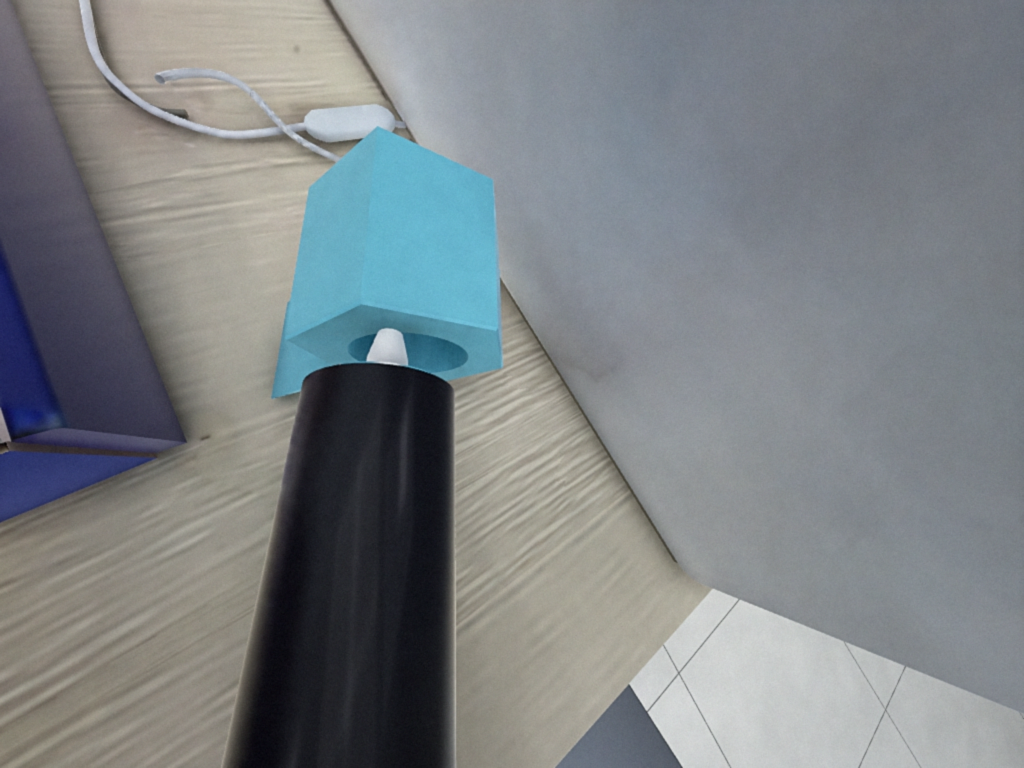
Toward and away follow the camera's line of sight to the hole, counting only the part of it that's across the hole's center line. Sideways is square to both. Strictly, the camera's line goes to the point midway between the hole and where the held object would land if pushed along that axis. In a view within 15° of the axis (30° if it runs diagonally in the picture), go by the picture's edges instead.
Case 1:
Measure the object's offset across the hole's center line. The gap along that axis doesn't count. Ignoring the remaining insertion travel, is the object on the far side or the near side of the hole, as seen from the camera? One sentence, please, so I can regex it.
It is on the near side.
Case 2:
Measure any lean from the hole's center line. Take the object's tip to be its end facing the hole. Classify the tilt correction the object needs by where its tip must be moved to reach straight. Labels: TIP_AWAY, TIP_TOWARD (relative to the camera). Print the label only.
TIP_TOWARD
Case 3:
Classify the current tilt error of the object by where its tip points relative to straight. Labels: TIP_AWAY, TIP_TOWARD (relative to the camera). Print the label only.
TIP_AWAY
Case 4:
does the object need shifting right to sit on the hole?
yes
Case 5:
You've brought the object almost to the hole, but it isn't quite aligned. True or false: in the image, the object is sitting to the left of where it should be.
True
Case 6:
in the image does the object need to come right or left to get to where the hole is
right
